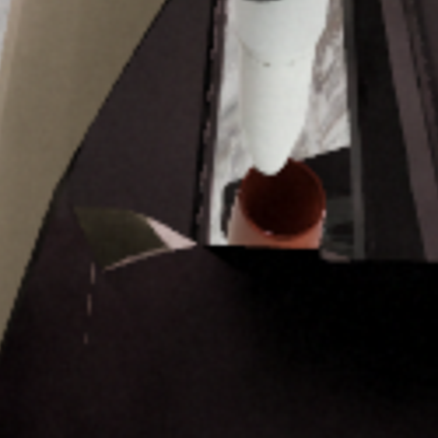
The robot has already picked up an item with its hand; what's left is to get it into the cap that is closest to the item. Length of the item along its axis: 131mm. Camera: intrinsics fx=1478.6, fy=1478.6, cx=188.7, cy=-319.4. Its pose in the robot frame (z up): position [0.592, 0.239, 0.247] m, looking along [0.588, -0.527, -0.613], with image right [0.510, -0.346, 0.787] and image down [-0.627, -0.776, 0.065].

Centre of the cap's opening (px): x=281, y=197
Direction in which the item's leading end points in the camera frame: [0.00, 0.74, 0.67]

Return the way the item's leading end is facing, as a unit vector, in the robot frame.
[-0.07, -0.93, -0.36]
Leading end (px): x=267, y=170
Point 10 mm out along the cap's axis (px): x=289, y=163
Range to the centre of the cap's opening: 19.3 cm

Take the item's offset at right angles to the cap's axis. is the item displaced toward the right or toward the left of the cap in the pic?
toward the left

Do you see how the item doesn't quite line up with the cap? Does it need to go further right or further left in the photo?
It needs to go further right.
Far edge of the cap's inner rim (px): x=288, y=161
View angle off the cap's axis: 23.2°

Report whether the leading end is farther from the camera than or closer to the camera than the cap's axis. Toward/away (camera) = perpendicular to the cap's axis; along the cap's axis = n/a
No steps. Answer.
Farther

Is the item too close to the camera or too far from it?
Too far

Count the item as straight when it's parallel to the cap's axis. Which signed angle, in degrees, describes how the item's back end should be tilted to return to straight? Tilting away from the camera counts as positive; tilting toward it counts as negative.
-5.4°

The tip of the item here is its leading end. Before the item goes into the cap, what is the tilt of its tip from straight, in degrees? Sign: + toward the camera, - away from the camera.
+5.4°
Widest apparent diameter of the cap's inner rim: 78 px
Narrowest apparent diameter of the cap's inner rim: 72 px
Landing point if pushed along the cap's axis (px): x=264, y=187

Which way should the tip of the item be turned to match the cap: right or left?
Left

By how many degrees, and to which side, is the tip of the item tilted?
3.5° to the right
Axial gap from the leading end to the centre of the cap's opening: 4.9 mm
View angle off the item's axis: 29.6°
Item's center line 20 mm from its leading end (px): x=274, y=78
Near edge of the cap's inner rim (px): x=274, y=234
